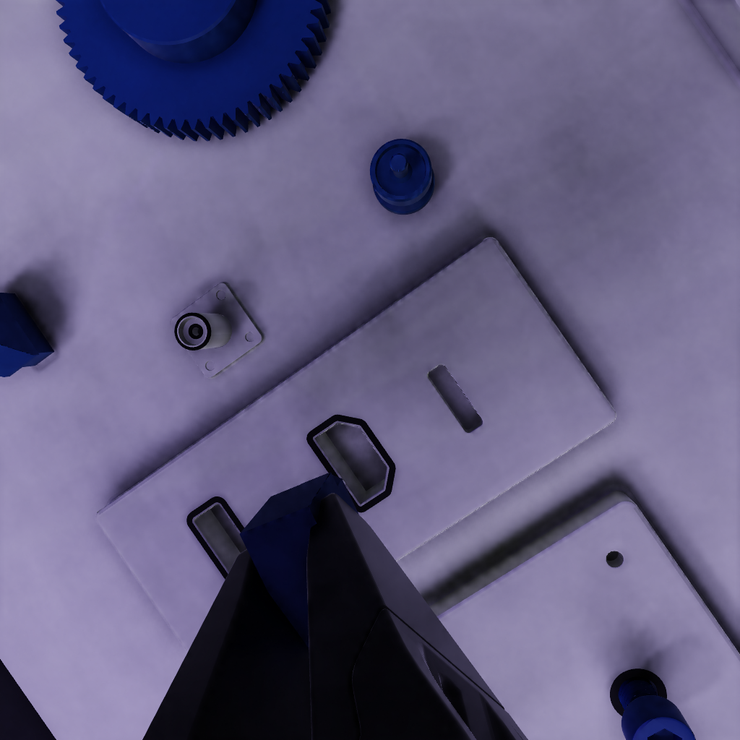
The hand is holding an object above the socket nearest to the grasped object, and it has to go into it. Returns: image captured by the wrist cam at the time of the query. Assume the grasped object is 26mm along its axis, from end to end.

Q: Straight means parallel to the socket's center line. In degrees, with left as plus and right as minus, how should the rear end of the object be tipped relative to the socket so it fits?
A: -3°
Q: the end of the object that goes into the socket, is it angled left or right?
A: right
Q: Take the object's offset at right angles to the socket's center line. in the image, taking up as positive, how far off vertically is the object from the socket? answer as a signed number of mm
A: -5 mm
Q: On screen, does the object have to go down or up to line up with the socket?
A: Up
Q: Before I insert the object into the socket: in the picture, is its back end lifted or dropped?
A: Dropped
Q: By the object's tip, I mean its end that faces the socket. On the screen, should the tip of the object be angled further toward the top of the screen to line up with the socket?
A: No
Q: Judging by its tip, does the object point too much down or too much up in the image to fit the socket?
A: up
